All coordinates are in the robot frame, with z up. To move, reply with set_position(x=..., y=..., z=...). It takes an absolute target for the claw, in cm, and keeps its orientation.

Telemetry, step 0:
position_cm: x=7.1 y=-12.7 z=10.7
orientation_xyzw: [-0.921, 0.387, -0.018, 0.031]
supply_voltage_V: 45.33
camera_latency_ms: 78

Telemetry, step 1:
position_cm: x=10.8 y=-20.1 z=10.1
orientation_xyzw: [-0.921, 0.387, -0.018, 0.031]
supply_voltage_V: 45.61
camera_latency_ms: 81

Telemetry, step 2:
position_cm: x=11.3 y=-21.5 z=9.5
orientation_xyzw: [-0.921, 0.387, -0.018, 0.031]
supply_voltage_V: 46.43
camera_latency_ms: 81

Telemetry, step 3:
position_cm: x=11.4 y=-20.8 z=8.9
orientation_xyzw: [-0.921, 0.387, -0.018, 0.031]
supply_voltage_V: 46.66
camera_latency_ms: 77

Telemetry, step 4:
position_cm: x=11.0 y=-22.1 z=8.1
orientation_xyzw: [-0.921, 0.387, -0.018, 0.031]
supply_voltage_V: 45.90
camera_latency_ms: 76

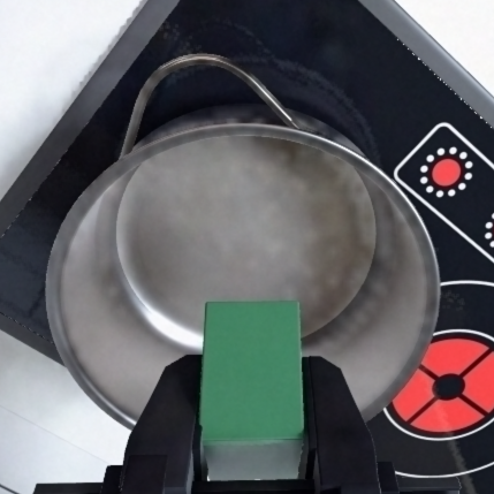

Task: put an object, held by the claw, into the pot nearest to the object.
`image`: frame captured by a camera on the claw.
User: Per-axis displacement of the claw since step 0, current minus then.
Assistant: x=3.9 y=-9.4 z=-2.6
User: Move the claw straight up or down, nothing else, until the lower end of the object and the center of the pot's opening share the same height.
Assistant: set_position(x=11.0, y=-22.1, z=7.0)
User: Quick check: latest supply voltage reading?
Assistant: 45.90 V
